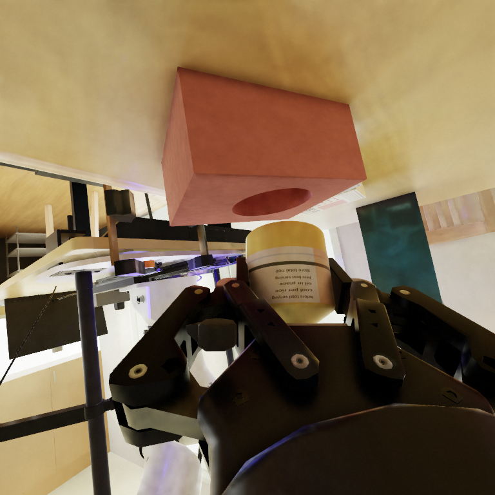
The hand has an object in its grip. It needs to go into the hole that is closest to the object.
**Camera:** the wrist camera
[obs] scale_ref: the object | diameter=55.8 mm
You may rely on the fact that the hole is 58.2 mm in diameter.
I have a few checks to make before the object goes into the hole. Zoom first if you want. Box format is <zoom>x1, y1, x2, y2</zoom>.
<zoom>170, 160, 370, 360</zoom>
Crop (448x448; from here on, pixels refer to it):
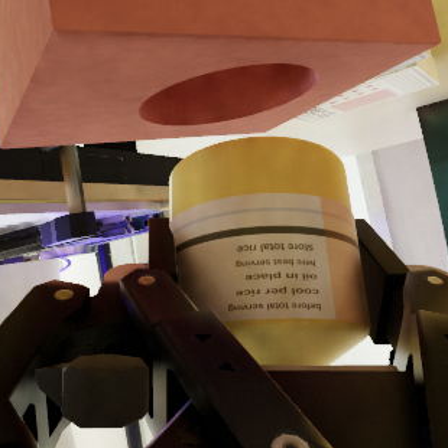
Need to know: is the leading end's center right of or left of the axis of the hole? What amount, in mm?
4.1 mm right
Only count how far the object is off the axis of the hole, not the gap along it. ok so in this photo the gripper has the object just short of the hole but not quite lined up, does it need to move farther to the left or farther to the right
farther to the left
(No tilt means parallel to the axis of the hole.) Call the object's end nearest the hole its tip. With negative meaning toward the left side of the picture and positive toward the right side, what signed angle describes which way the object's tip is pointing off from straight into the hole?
+6°
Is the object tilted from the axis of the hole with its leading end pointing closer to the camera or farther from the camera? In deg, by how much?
17° farther
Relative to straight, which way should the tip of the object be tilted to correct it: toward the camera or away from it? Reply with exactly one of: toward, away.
toward
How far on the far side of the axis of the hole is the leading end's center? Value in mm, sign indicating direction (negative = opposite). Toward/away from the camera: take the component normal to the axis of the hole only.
0.9
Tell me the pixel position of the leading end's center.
(254, 172)
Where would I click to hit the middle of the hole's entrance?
(227, 99)
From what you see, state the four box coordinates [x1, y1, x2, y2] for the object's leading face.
[172, 131, 339, 203]
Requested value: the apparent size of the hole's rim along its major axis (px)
183
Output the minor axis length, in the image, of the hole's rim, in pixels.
51
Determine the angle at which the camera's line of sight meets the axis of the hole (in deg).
74
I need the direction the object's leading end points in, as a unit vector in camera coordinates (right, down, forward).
[-0.01, -0.92, 0.39]
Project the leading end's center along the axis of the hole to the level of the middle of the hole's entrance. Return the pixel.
(240, 97)
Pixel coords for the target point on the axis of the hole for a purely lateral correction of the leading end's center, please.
(241, 174)
